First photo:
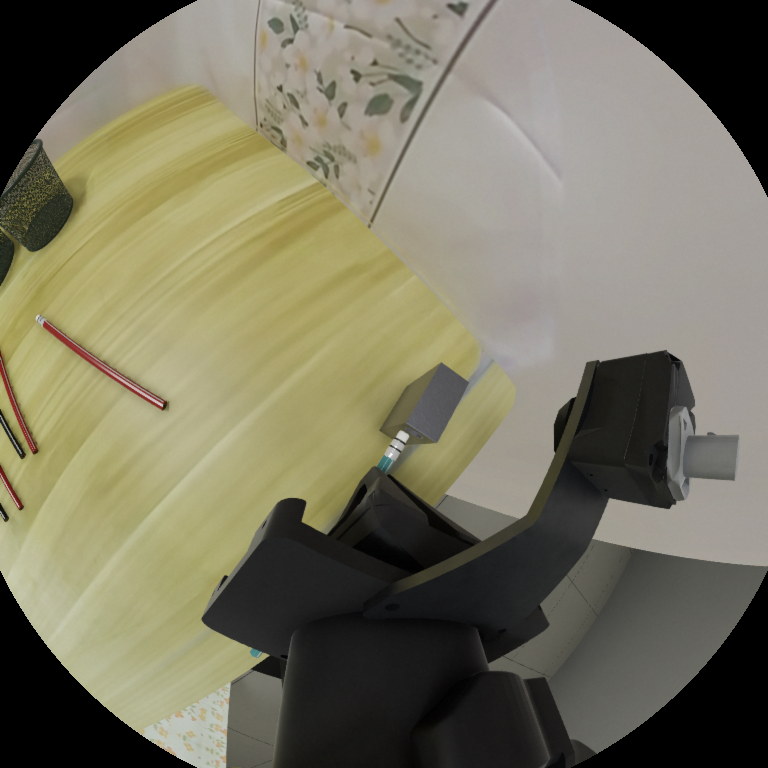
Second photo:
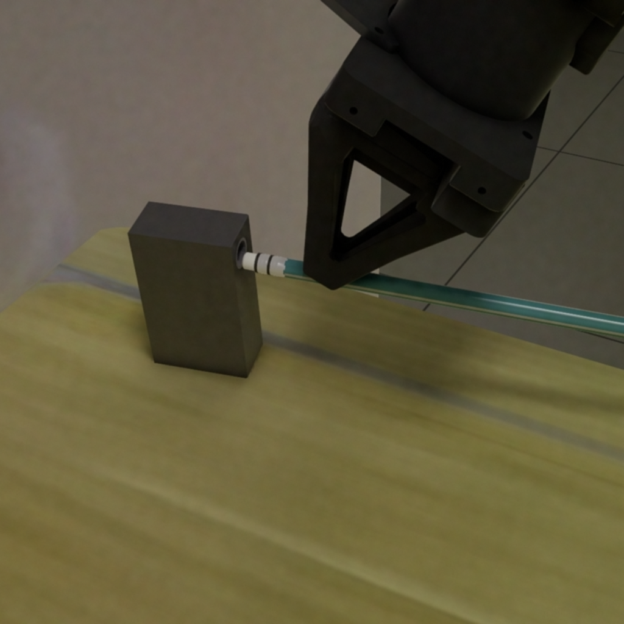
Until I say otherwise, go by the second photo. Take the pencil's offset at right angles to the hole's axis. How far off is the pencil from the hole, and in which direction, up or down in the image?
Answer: 2.6 mm down
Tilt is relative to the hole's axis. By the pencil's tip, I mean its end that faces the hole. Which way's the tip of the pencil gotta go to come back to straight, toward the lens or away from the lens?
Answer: Away
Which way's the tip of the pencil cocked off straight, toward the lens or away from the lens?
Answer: Toward
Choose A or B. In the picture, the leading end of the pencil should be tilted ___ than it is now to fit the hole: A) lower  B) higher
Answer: A
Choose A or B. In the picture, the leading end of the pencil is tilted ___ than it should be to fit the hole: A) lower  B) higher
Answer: B
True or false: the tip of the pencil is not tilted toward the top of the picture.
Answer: False
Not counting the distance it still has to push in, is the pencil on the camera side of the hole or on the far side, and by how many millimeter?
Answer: On the camera side, 4.3 mm.
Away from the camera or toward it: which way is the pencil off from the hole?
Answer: toward
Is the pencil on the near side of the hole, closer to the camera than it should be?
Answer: Yes
